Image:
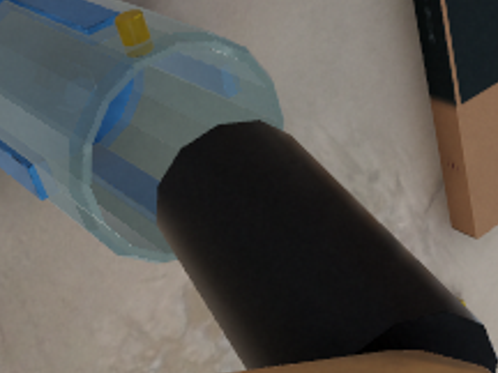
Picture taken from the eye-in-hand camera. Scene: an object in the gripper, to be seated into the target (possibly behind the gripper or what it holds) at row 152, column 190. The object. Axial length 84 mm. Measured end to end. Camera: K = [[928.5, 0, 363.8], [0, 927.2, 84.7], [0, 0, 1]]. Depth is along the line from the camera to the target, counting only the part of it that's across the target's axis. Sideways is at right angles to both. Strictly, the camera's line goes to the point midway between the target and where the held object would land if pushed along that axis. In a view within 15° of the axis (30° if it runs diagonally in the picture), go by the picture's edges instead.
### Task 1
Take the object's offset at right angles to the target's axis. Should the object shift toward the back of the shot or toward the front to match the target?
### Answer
Toward the front

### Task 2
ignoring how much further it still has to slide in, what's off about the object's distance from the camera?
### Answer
it's too far

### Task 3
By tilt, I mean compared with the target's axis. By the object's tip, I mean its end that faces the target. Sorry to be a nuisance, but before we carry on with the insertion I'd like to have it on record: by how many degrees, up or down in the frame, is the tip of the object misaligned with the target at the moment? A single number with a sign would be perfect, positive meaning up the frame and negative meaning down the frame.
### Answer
+12°

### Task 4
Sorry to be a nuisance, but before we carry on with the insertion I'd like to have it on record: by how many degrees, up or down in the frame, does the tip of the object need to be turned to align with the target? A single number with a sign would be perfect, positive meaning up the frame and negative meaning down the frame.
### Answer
-12°

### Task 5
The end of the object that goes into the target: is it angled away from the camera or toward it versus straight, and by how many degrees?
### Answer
Away from the camera, 4°

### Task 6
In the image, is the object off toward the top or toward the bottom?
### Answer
Bottom

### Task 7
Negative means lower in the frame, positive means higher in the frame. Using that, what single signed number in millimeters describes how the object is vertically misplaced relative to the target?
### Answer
-3.0 mm
